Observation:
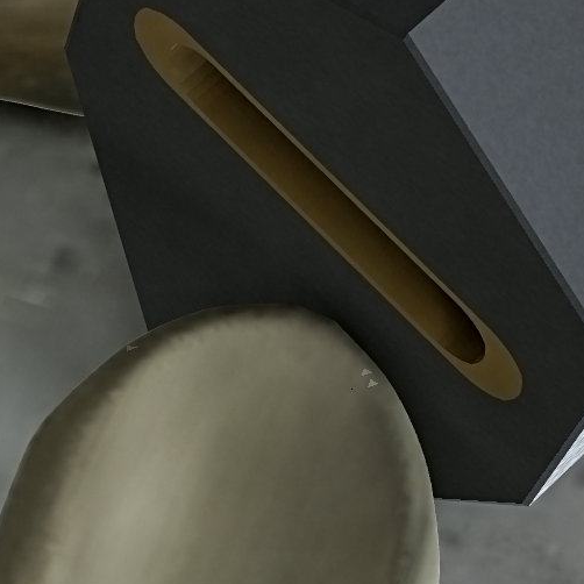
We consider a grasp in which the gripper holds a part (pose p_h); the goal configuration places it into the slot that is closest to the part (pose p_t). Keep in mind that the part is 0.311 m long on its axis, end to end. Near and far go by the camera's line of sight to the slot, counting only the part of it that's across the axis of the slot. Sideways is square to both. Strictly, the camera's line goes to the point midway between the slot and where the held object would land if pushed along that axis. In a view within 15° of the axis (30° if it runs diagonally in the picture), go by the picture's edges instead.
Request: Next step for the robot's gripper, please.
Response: Swing the part's rear end 23 deg toward the top of the picture and 13 deg away from the viewer, pivoting on its leading end. Shift the part 9.4 mm toward the top of the picture and 21.0 mm toward the viewer. Then push it straight in.
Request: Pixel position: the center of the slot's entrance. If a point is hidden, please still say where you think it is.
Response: (325, 203)
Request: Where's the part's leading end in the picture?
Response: (309, 316)
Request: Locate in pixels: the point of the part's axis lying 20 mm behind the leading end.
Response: (262, 443)
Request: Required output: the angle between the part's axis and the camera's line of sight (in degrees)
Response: 59
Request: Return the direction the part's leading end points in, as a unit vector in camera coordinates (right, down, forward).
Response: [0.31, -0.78, 0.54]
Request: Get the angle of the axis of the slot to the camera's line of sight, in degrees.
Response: 67
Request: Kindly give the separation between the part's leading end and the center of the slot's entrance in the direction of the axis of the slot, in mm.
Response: 3.1
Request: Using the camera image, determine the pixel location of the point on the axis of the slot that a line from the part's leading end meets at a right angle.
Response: (307, 219)
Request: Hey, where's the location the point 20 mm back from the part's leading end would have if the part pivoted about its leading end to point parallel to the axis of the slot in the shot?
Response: (201, 414)
